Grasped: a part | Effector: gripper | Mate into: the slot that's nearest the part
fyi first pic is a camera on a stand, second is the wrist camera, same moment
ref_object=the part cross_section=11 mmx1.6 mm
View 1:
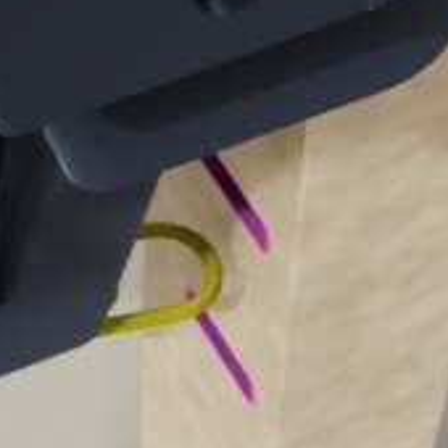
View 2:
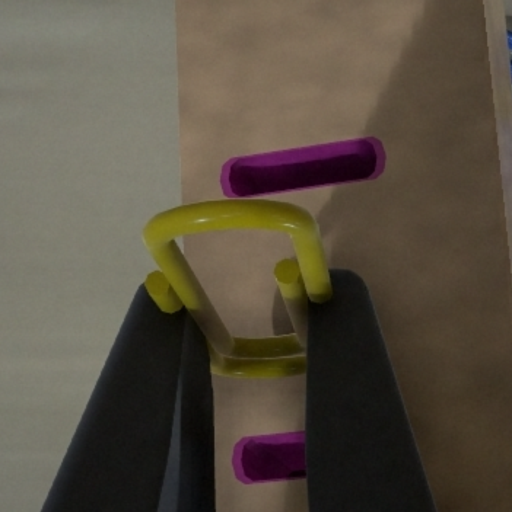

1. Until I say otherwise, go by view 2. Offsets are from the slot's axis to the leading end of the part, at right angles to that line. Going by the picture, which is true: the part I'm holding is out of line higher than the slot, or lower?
higher

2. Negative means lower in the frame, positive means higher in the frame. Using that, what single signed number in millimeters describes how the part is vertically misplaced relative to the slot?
+6.6 mm

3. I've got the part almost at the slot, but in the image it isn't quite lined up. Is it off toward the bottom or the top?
top

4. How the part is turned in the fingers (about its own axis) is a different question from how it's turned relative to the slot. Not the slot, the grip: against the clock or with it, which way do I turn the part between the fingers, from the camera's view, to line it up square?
with

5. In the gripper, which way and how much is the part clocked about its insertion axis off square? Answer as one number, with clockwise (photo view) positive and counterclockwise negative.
-2°

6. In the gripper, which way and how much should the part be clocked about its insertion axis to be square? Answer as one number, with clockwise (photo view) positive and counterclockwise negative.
2°

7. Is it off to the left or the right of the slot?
left

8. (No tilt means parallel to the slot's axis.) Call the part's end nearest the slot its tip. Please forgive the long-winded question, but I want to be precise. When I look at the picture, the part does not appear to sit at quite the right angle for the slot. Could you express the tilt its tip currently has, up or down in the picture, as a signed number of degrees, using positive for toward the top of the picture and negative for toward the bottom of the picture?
+6°

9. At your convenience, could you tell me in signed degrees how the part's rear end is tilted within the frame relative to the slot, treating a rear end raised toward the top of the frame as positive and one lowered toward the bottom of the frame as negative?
-6°

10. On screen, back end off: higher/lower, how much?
Lower, 6°

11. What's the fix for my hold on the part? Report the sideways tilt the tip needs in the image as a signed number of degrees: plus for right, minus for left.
10°

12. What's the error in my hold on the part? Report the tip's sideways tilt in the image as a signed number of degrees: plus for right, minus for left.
-10°

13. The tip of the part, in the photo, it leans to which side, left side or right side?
left
